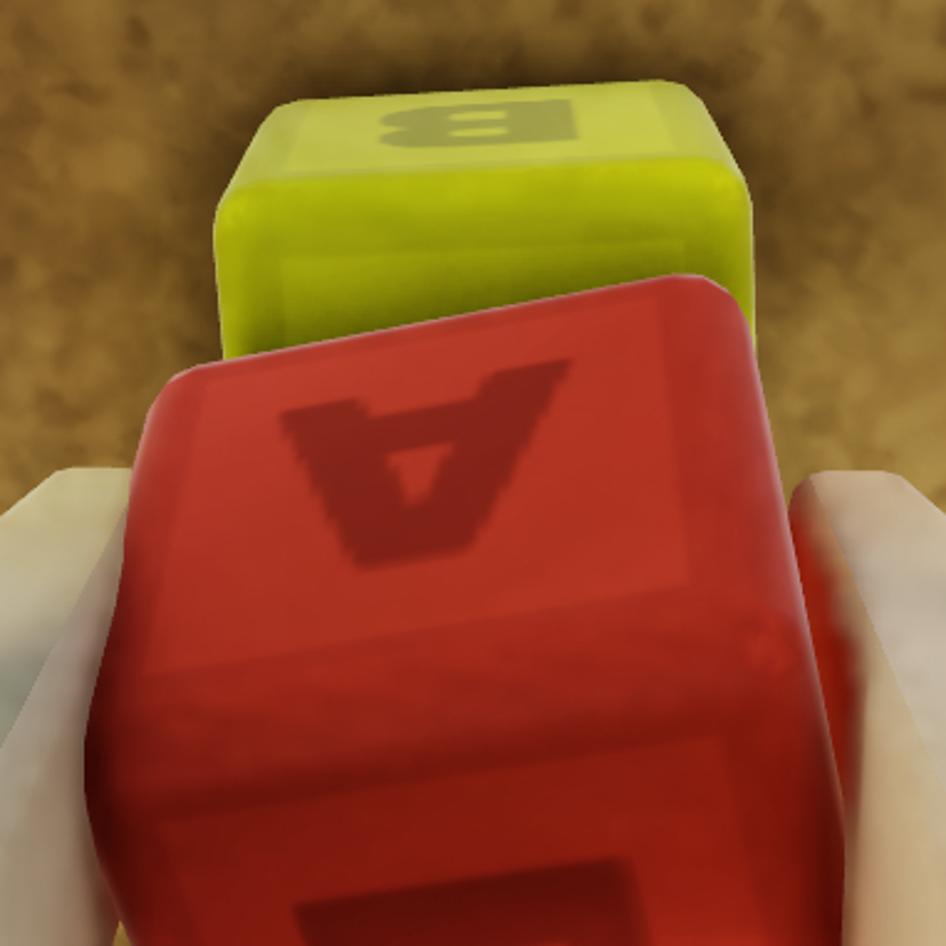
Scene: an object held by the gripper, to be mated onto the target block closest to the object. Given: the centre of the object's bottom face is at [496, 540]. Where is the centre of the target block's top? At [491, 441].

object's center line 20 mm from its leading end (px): [495, 770]
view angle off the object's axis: 36°
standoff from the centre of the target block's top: 8.8 mm
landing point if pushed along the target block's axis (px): [495, 488]
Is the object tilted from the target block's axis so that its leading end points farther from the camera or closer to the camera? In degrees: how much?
14° closer
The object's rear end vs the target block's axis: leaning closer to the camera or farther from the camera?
farther
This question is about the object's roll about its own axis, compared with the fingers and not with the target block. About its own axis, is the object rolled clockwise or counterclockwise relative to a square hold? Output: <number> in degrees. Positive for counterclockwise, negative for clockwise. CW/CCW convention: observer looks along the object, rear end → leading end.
13
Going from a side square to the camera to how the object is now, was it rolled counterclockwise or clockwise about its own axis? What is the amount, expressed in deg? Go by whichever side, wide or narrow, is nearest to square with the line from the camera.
13° counterclockwise
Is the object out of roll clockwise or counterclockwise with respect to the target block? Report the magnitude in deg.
10° counterclockwise
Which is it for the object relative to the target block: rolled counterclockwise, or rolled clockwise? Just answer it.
counterclockwise
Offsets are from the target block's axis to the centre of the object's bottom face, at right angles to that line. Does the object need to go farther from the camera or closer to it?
Closer to the camera, by 3.2 mm.
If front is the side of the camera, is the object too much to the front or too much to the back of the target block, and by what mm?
Too much to the back, 3.2 mm.
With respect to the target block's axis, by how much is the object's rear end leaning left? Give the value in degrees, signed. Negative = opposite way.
1
